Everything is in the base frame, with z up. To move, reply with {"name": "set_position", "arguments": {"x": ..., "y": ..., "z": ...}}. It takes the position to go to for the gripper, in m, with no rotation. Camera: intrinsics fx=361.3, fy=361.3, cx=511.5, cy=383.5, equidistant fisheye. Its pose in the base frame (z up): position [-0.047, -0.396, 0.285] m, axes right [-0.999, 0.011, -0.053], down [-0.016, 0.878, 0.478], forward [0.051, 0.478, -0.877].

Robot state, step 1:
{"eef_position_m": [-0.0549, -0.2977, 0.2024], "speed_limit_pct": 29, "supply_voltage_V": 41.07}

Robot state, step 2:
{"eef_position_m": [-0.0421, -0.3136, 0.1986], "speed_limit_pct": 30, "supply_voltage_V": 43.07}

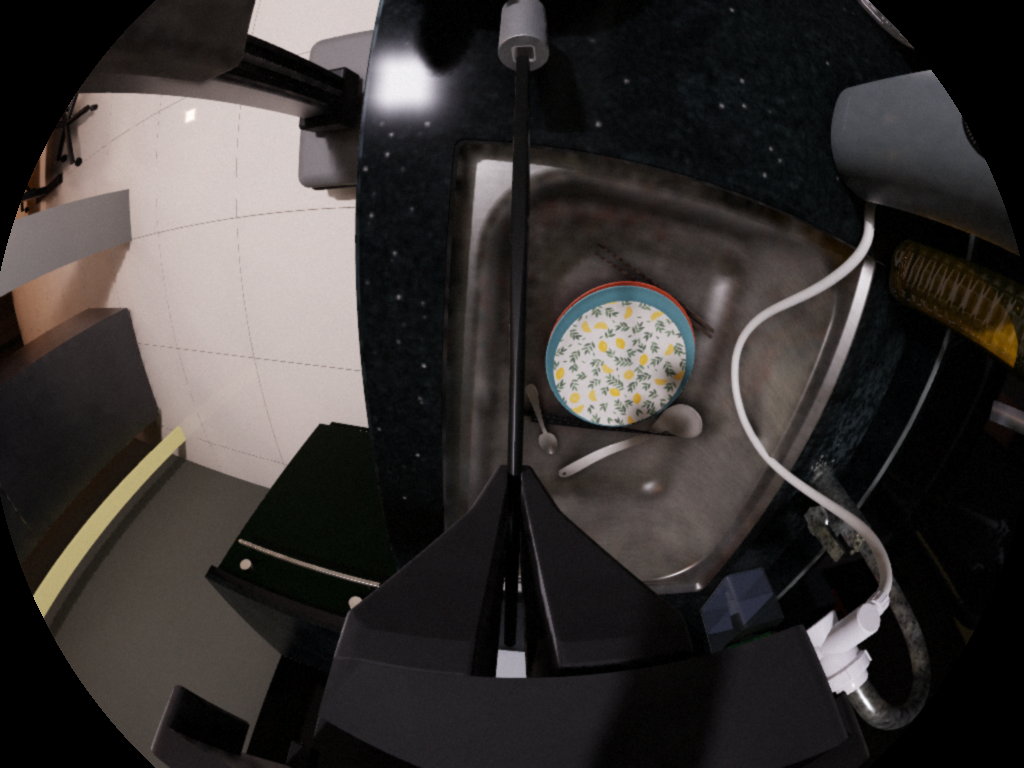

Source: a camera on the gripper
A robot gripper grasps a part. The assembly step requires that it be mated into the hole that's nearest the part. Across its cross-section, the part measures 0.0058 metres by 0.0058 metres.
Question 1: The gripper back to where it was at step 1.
{"name": "set_position", "arguments": {"x": -0.0549, "y": -0.2977, "z": 0.2024}}

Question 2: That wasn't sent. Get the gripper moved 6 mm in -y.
{"name": "set_position", "arguments": {"x": -0.0421, "y": -0.3196, "z": 0.1986}}
